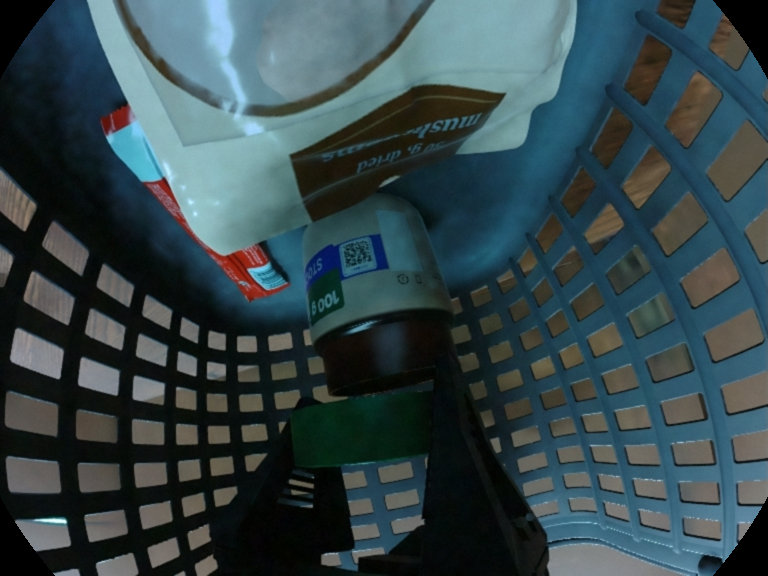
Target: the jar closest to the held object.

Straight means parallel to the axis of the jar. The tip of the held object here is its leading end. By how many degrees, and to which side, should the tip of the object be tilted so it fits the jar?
4° to the left
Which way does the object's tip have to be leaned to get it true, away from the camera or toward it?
Toward
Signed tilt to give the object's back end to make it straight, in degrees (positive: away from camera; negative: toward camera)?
+6°
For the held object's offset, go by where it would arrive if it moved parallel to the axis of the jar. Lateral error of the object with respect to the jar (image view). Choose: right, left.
Left
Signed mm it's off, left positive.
11.4 mm
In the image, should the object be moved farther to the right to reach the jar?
Yes
